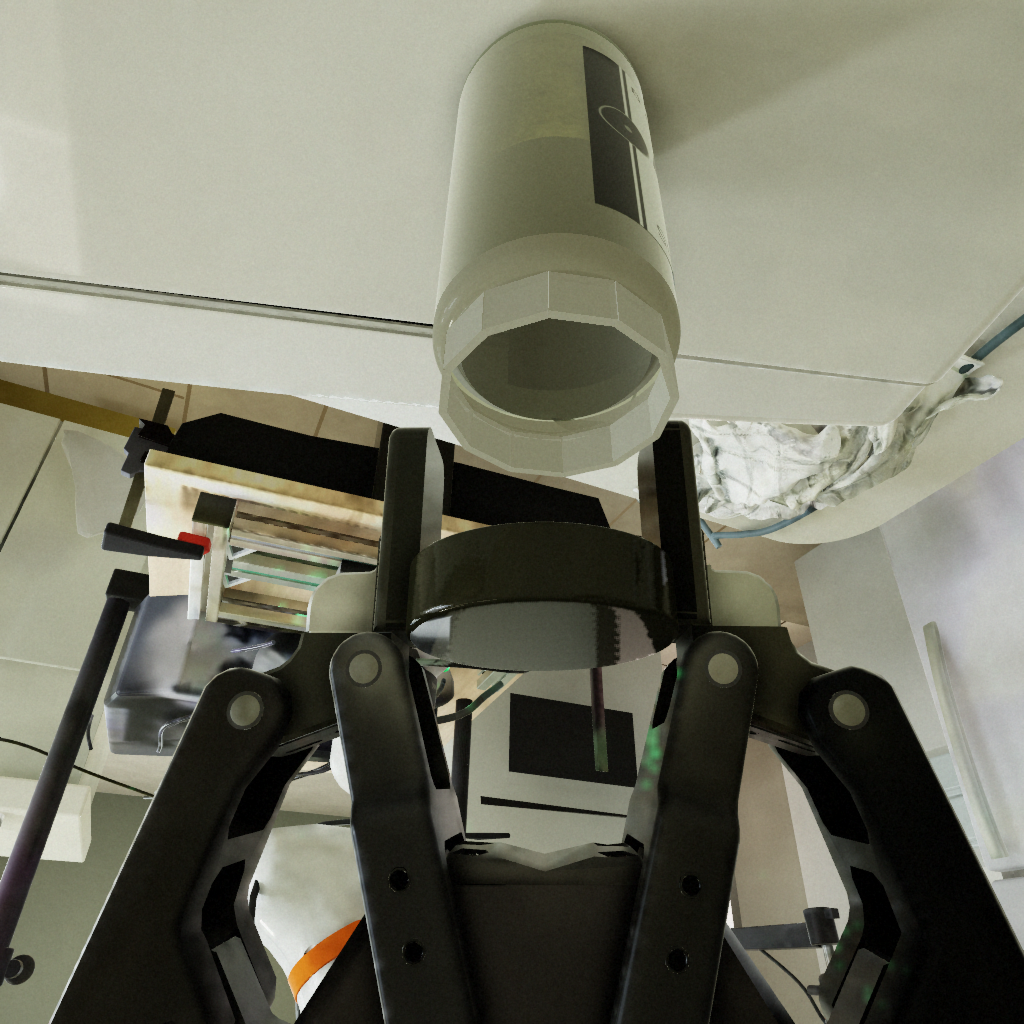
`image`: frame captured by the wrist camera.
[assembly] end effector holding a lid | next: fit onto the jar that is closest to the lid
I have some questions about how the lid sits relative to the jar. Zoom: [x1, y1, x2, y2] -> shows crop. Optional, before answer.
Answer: [240, 170, 840, 770]
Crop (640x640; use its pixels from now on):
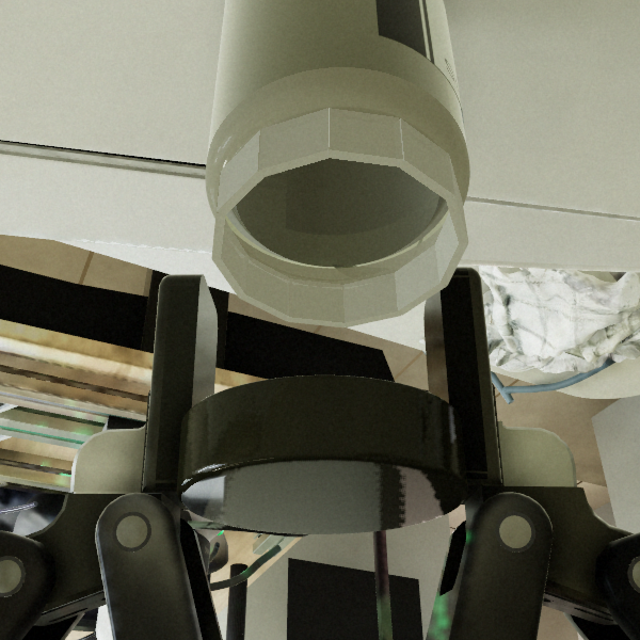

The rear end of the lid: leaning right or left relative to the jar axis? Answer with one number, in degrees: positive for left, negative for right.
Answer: 0

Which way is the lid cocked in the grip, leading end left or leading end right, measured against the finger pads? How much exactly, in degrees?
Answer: 0°

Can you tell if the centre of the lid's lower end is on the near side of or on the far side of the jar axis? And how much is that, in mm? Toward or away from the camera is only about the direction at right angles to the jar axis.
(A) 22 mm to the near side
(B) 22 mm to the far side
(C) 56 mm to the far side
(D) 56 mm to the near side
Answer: B

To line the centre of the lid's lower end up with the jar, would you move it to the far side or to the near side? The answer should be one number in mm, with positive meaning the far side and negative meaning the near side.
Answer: -22

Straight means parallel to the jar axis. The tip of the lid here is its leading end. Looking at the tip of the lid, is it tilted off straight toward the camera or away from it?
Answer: Toward
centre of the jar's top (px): (338, 250)
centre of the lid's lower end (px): (320, 431)
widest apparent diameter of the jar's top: 255 px
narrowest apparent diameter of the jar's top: 174 px
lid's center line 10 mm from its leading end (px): (321, 492)
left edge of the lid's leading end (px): (183, 433)
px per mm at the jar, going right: 6.6
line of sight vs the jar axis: 48°
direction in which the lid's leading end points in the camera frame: [0.00, -0.90, 0.43]
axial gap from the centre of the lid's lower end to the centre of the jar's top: 19 mm
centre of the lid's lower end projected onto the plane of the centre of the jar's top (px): (320, 336)
